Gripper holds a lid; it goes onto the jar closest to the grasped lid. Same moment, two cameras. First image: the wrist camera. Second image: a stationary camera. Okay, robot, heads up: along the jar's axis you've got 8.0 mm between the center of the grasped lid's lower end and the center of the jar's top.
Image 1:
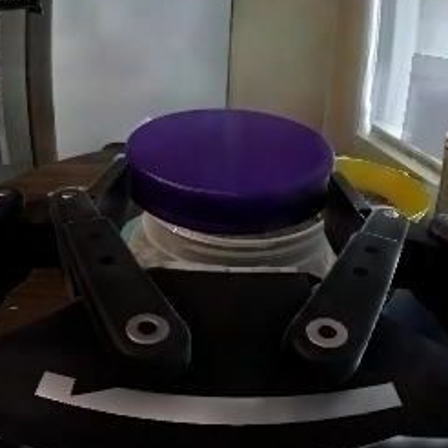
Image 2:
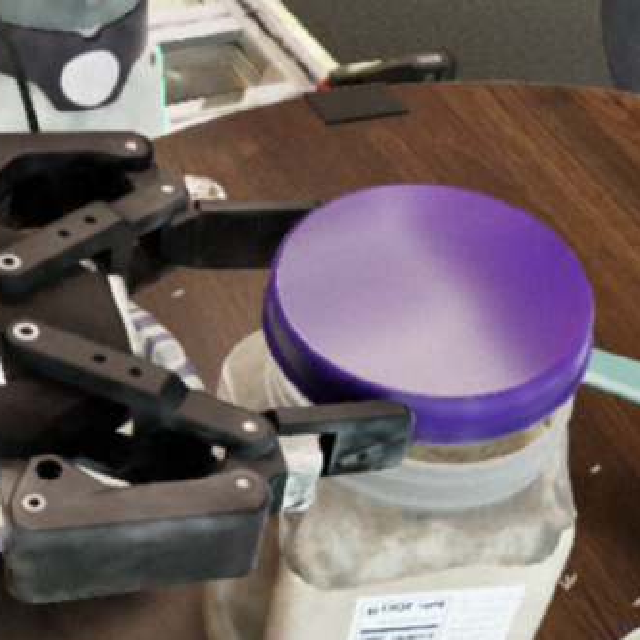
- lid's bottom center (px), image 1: (229, 169)
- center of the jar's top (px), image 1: (240, 187)
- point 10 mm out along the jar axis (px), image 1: (242, 167)
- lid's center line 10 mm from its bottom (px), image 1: (230, 149)
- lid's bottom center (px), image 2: (429, 321)
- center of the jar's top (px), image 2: (427, 356)
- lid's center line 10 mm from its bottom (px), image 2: (433, 296)
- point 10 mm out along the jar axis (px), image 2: (433, 330)
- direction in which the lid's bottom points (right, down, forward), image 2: [-0.15, 0.63, 0.76]
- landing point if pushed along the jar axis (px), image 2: (424, 342)
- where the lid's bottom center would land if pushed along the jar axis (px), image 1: (228, 186)
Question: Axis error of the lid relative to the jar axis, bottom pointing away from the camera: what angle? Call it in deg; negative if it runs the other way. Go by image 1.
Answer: 6
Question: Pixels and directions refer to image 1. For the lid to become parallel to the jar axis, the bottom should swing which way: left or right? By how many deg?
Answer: 0°
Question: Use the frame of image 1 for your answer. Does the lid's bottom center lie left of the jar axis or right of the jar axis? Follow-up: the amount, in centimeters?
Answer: left, 0.58 cm
